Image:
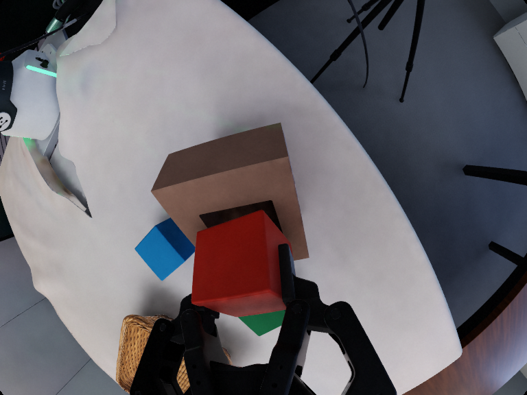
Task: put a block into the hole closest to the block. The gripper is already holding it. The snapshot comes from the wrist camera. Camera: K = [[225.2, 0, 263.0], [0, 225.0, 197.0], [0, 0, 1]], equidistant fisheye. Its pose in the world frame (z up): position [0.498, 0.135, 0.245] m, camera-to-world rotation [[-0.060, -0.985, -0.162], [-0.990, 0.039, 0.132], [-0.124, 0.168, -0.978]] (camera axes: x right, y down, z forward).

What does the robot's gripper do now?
Tilt the block's tail end 2° left and 5° to the near side, pivoting on its leading end. Roll it 11° clockwise, as seen from its tail end. Move the block 0.05 cm left. Then push it straight in.
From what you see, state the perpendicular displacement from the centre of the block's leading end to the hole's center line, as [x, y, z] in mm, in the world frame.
[0.0, 0.5, 0.1]
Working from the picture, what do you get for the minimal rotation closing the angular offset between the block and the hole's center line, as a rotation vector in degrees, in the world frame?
[-2, 5, 0]
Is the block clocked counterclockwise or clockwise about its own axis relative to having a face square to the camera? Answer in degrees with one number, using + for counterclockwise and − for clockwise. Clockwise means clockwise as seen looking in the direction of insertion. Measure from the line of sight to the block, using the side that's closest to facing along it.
28
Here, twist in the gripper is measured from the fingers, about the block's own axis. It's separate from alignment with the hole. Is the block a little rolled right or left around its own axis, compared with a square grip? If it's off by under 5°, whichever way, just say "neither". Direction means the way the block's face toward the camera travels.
left
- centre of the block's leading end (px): (246, 237)
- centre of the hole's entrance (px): (245, 230)
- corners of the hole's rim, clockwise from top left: (198, 214), (271, 199), (286, 243), (225, 253)
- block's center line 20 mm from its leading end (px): (247, 263)
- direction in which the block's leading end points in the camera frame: [-0.07, -0.76, 0.65]
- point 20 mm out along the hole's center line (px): (245, 254)
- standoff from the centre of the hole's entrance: 0.61 cm
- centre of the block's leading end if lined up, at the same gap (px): (245, 237)
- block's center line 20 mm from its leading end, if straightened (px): (245, 262)
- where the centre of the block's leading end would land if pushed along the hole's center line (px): (246, 230)
